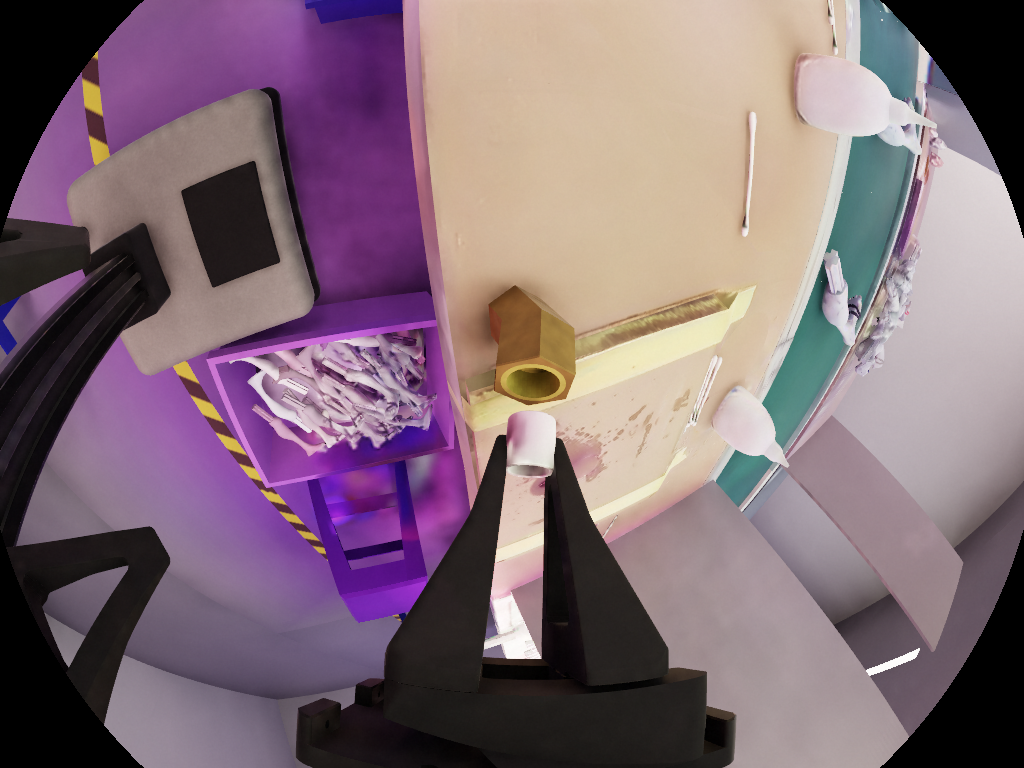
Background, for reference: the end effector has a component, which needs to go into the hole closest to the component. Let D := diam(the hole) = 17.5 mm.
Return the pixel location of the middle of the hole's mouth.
x=533, y=383
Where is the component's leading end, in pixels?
x=531, y=420
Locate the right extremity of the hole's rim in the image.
x=560, y=385
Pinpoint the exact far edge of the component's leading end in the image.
x=531, y=429
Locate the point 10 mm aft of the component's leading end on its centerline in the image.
x=530, y=448
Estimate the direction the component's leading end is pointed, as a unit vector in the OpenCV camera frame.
[0.07, -0.87, 0.49]
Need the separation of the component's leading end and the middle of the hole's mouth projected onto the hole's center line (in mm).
8.8 mm
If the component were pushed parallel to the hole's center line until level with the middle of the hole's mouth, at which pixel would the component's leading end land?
x=533, y=397
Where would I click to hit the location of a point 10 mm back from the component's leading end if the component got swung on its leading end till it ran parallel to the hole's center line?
x=530, y=447
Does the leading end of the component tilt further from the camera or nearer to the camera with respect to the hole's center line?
nearer
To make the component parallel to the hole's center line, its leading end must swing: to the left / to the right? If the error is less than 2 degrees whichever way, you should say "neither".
neither
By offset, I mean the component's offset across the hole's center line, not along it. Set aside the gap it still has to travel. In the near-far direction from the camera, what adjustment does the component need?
Move it nearer the camera.
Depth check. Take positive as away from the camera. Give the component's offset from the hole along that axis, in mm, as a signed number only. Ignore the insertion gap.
+8.6
